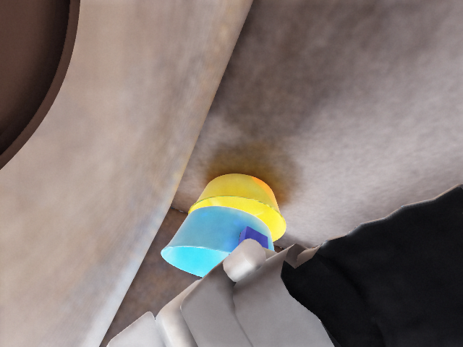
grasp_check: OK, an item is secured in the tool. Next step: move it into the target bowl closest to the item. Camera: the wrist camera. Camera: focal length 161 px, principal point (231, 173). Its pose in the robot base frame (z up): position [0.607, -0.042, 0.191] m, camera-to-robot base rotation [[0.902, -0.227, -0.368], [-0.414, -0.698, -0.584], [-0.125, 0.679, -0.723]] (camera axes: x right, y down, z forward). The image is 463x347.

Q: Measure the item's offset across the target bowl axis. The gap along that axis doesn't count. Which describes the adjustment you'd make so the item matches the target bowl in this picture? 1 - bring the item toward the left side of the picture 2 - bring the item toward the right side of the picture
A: 2
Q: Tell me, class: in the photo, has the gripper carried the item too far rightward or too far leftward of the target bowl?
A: It has carried it too far leftward.
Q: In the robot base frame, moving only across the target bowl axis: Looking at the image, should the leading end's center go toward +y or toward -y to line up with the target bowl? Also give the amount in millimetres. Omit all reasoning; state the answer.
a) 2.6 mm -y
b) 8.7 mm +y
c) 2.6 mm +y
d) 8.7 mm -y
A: d
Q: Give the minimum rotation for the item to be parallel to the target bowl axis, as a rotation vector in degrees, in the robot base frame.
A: [-2, 4, 0]
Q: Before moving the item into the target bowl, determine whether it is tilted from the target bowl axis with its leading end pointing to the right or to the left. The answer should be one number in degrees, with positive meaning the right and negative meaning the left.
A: 3
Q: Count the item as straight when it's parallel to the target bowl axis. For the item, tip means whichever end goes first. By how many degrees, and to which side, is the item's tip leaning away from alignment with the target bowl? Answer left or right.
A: 3 degrees, right
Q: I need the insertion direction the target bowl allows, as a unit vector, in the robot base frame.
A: [0.00, 0.00, -1.00]
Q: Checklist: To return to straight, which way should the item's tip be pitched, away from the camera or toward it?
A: The tip should be pitched 3° away from the camera.
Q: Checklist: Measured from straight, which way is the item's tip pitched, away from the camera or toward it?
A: The tip is pitched 3° toward the camera.
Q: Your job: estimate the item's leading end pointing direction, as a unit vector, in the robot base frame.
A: [0.07, 0.03, -1.00]
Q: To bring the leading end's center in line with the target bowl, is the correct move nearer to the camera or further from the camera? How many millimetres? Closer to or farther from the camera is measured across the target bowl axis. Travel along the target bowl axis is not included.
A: Can't tell exactly from this view: somewhere between 0.0 mm and 11.0 mm further. I'd look again from closer, or from another side.
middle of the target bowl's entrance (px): (235, 225)
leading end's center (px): (228, 227)
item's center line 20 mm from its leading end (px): (224, 244)
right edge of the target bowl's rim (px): (282, 232)
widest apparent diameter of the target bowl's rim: 94 px
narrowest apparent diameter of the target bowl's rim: 49 px
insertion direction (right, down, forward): [0.13, -0.68, 0.72]
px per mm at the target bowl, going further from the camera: 0.4
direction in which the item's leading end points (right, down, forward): [0.18, -0.71, 0.68]
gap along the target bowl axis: 6.2 mm
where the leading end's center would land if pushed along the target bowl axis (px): (229, 222)
